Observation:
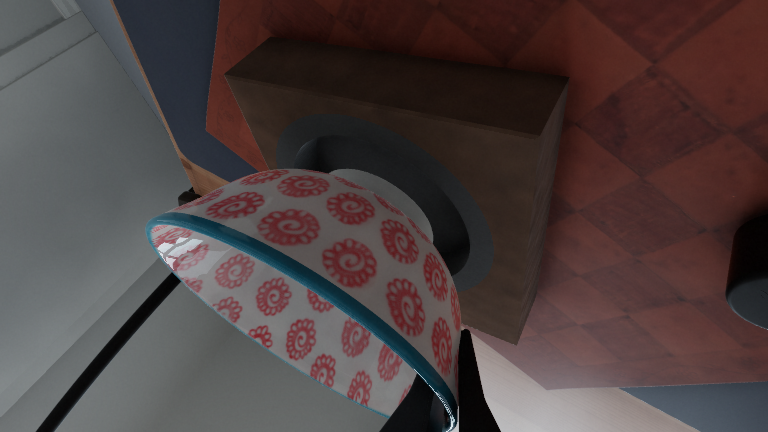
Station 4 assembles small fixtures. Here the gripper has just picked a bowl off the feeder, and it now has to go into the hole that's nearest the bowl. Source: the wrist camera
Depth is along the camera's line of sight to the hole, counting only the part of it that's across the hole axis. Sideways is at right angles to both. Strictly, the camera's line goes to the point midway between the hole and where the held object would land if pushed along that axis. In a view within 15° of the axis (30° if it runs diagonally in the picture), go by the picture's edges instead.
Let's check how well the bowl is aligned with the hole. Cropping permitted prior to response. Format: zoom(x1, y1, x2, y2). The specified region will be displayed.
zoom(170, 30, 540, 400)
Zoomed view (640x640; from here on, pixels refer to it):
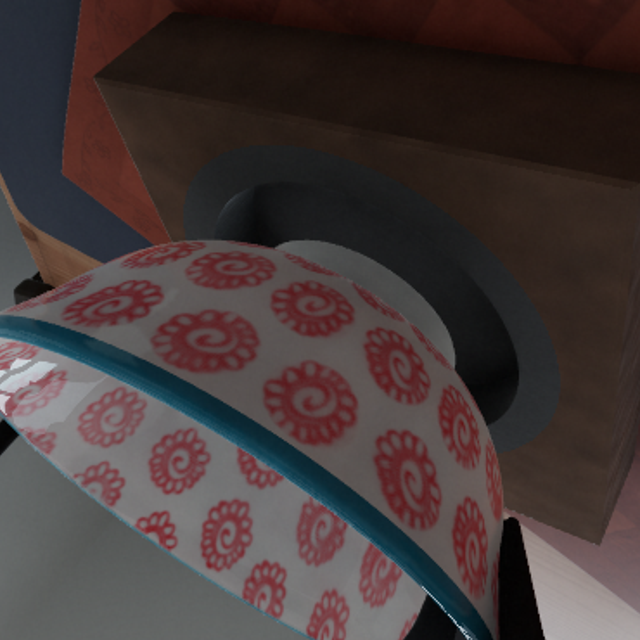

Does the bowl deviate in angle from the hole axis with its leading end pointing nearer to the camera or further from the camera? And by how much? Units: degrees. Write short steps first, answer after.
If it were straight, the bowl would be seen about 59° from end-on
It's seen about 61° from end-on
Its back end leans 61 - 59 = 2° further from the camera, so its leading end points nearer to the camera
Answer: nearer, 2 degrees

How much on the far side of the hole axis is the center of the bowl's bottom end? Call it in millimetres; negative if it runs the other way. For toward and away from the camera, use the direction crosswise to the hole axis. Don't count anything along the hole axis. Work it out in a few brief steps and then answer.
Leading end at (359, 316), hole at (357, 321)
Gap along the axis ≈ 4.2 mm
Pushed straight in, it lands at (367, 304)
Its miss has a component of 19.9 px nearer to the camera
Scale that way ≈ 2.18 px/mm
Offset = 19.9 / 2.18 = 9.1 mm
Answer: -9.1
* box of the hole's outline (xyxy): [215, 182, 518, 432]
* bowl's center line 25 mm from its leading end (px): (302, 400)
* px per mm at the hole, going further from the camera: 2.1
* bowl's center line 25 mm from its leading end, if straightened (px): (302, 397)
